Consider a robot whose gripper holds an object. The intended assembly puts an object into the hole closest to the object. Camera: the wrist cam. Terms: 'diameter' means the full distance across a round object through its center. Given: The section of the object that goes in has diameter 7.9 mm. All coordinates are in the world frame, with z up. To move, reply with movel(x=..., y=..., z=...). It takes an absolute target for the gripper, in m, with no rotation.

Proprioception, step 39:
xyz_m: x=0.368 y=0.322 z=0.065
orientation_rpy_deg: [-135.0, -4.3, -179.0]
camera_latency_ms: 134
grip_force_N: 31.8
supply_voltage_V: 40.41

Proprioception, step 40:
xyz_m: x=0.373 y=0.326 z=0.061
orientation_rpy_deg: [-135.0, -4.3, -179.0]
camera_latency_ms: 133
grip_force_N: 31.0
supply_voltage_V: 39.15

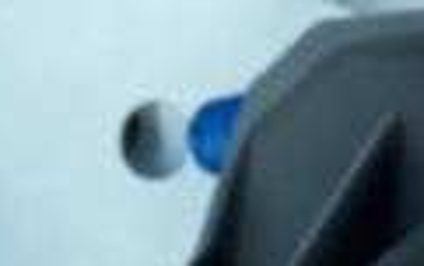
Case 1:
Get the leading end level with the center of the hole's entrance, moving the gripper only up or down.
movel(x=0.373, y=0.326, z=0.041)
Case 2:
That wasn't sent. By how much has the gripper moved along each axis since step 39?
x=0.005 y=0.004 z=-0.004
